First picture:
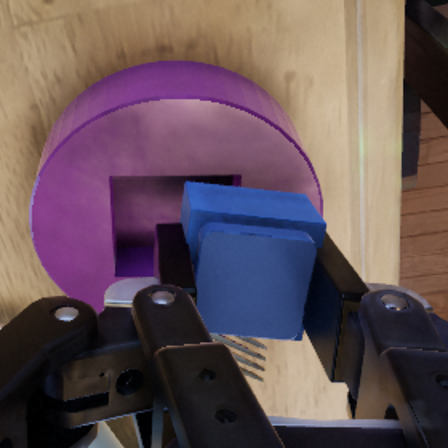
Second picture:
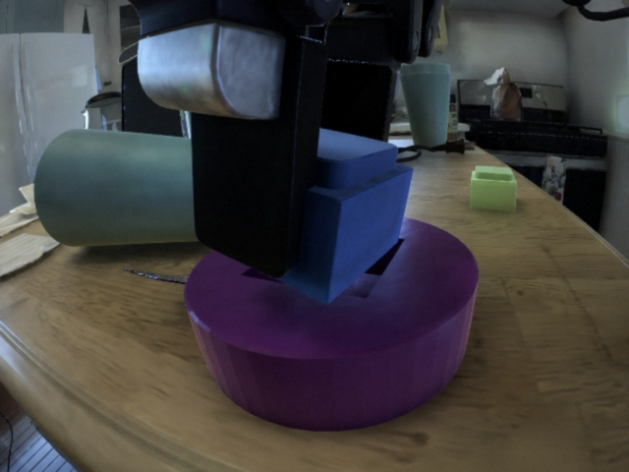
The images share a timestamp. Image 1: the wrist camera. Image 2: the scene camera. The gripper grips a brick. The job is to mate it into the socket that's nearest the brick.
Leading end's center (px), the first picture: (236, 243)
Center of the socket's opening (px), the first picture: (174, 228)
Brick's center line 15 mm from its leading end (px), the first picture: (245, 269)
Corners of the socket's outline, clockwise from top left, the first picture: (109, 176), (241, 173), (234, 276), (114, 277)
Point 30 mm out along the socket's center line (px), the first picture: (180, 302)
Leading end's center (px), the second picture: (307, 242)
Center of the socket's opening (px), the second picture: (328, 256)
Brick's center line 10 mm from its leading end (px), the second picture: (311, 201)
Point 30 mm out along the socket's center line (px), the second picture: (318, 150)
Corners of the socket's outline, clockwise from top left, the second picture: (240, 275), (304, 229), (404, 238), (367, 298)
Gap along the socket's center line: 11.1 mm
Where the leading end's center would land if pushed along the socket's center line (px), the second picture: (312, 284)
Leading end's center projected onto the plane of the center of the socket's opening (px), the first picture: (231, 218)
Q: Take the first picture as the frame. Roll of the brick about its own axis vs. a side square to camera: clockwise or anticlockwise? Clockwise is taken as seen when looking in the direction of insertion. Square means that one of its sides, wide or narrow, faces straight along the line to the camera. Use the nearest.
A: Clockwise
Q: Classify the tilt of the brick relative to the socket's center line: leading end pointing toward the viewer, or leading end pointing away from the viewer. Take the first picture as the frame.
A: Away
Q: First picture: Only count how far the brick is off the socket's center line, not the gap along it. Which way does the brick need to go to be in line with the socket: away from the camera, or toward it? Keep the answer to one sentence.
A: It needs to go away from the camera.
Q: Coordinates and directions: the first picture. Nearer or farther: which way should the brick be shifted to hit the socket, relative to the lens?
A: Farther
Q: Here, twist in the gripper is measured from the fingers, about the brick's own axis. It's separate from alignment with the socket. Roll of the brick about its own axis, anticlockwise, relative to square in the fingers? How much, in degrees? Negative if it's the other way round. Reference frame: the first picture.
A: -5
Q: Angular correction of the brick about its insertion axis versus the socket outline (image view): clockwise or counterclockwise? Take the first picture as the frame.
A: counterclockwise
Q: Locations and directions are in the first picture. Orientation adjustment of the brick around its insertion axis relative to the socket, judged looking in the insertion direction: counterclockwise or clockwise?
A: counterclockwise
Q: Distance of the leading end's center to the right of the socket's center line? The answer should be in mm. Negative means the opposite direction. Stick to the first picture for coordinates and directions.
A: +16.3
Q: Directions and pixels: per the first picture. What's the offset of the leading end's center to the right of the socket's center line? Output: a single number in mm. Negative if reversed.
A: +16.3
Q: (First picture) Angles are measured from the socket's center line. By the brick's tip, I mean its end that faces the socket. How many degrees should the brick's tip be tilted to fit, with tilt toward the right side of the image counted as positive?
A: 3°
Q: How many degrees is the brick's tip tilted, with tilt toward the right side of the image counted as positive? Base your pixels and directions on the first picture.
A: -3°
